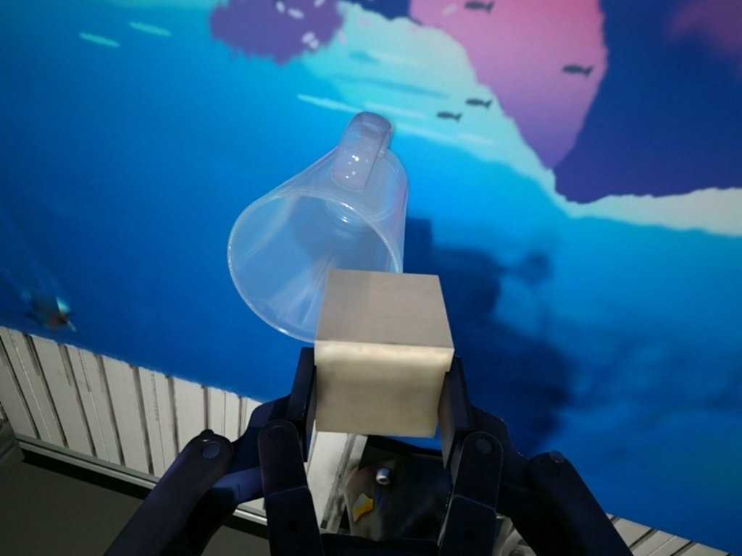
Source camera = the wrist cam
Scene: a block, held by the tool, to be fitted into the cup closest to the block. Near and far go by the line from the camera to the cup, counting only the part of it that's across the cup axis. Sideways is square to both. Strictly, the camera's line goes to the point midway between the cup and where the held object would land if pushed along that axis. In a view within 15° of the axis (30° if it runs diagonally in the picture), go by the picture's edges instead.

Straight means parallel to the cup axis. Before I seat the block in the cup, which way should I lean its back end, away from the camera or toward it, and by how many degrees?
Away from the camera, by 4 degrees.
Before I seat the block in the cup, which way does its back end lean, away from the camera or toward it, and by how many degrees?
Toward the camera, by 4 degrees.
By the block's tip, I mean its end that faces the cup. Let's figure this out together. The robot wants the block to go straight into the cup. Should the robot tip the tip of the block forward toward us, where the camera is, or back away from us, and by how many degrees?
Forward toward us, 4 degrees.
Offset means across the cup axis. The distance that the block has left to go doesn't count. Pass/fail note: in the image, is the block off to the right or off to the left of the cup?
Off to the right
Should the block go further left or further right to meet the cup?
left
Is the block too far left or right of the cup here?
right
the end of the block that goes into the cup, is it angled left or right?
left
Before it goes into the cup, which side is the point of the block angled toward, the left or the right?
It's angled toward the left.
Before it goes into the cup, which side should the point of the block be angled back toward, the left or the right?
It should be angled back toward the right.
